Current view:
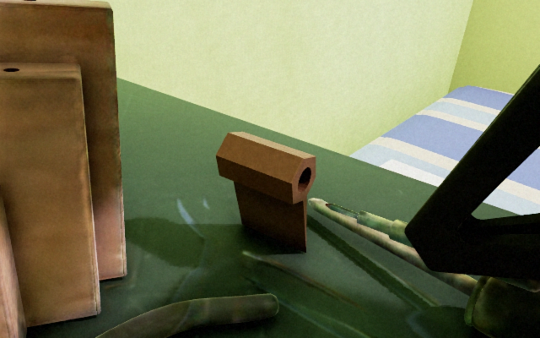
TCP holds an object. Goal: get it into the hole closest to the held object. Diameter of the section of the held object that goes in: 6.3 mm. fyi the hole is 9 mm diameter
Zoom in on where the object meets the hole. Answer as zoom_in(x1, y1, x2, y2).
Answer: zoom_in(250, 110, 400, 260)
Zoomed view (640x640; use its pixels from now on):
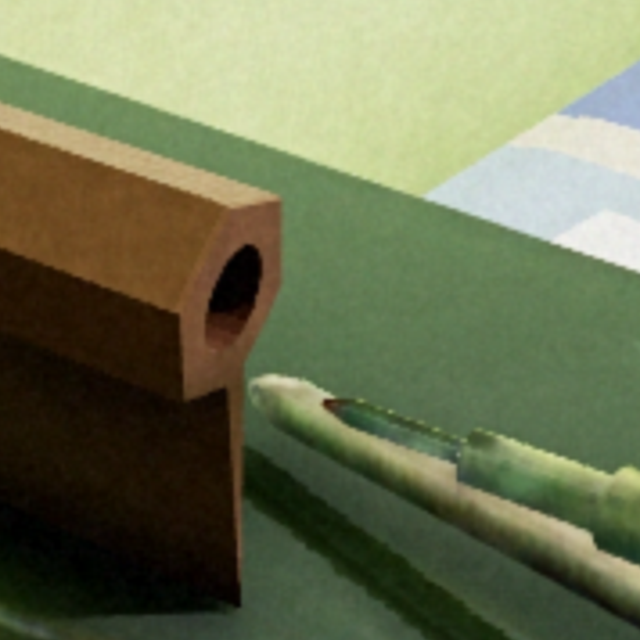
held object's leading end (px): (323, 402)
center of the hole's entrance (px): (233, 299)
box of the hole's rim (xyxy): [204, 244, 261, 353]
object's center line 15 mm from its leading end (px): (505, 469)
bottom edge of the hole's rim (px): (213, 353)
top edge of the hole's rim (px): (253, 245)
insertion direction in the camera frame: [-0.84, -0.31, 0.46]
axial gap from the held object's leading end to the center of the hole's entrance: 9.5 mm
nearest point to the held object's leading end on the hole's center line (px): (341, 338)
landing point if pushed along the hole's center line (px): (216, 361)
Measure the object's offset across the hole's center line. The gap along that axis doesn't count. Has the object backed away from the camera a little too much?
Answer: Yes
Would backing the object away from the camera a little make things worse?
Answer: Yes
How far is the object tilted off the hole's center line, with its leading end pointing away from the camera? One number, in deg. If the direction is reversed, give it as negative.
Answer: 1
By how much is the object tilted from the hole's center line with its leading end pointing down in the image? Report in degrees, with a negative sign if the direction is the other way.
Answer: 1
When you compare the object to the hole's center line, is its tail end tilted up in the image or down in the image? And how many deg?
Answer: 1° up
